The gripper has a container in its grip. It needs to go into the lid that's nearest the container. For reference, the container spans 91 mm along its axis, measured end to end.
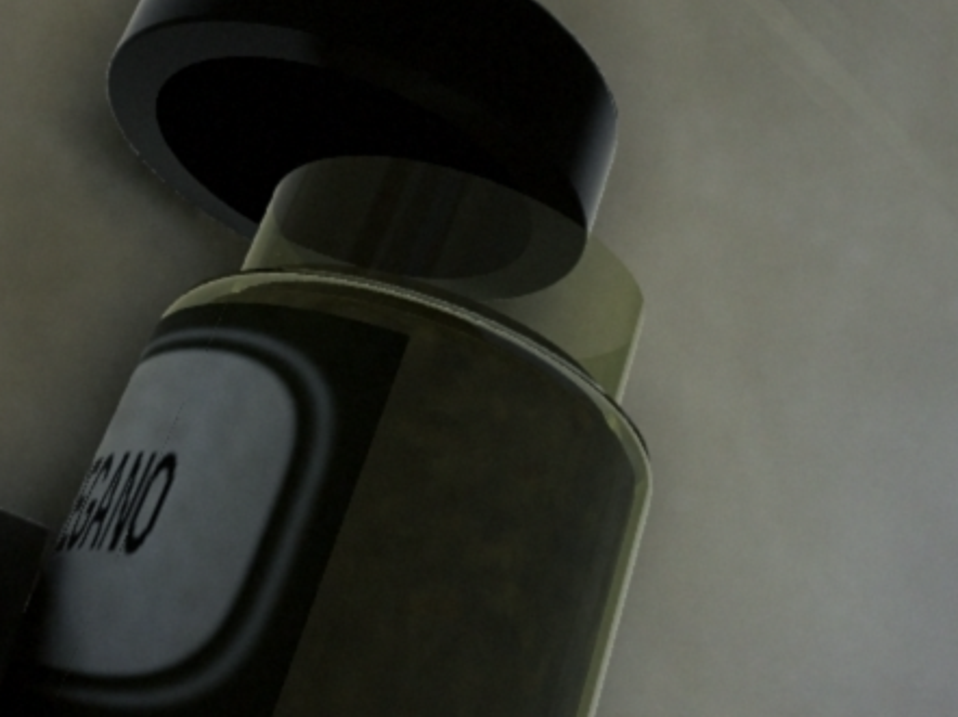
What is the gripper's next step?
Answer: Move the container 12.2 mm to the left and 2.5 mm nearer to the camera. Then slide it straight in.

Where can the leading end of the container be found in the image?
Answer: (455, 266)

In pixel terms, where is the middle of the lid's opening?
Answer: (341, 178)

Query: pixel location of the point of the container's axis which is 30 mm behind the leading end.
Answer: (340, 588)

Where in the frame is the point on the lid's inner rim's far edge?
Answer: (321, 254)

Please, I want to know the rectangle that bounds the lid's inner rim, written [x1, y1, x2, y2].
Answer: [154, 56, 532, 278]

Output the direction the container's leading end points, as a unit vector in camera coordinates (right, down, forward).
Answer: [0.31, -0.83, 0.46]

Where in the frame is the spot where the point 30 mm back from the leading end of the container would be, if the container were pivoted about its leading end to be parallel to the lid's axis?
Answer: (341, 589)

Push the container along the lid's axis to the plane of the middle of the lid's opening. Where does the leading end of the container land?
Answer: (465, 237)
